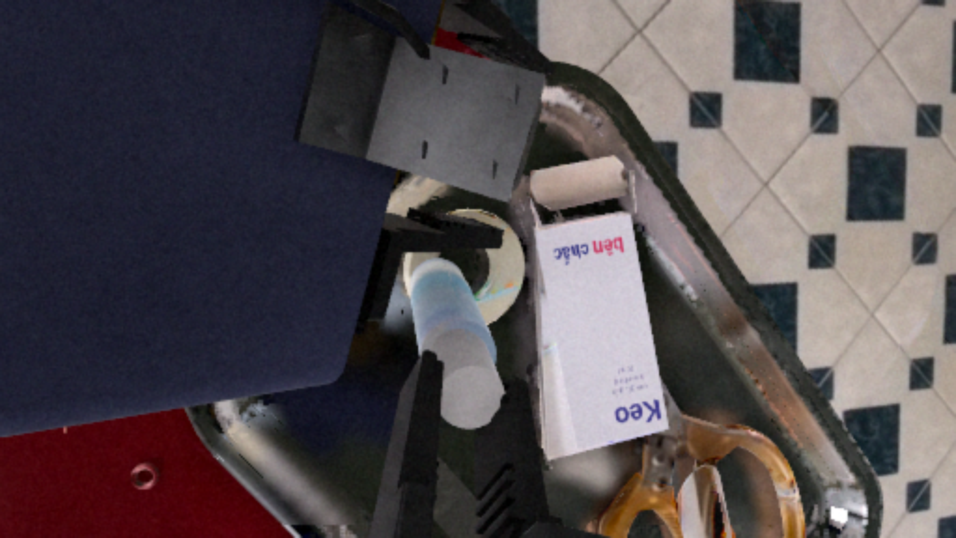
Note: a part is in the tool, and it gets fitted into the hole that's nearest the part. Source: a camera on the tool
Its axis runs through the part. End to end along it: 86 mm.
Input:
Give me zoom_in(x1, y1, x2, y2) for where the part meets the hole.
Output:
zoom_in(340, 230, 590, 480)
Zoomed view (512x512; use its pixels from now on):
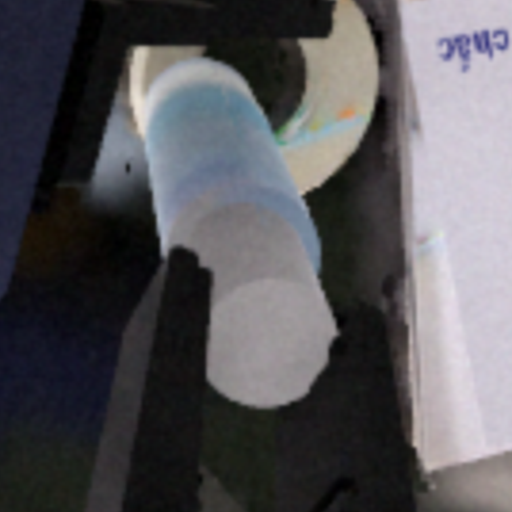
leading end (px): x=199, y=113
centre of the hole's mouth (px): x=262, y=81
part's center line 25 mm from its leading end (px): x=213, y=160
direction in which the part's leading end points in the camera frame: [-0.16, -0.28, 0.94]
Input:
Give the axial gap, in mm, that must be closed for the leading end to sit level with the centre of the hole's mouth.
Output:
Hard to tell from nearly end-on: probably 0 to 17 mm. A look from the side would settle it.
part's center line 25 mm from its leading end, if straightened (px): x=227, y=125
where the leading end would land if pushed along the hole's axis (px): x=193, y=110
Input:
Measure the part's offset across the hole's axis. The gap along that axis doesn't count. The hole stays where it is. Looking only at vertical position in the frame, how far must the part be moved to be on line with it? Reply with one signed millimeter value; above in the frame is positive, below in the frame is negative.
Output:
+5.4 mm
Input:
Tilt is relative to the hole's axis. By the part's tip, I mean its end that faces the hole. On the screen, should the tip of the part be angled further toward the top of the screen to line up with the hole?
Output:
No
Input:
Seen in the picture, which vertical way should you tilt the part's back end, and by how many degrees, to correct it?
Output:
Up, 13°
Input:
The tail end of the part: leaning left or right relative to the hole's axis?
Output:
left
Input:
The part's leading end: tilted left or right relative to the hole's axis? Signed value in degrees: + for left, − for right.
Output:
-5
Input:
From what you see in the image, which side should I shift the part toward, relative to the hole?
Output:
The right
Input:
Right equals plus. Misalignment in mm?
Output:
-13.8 mm
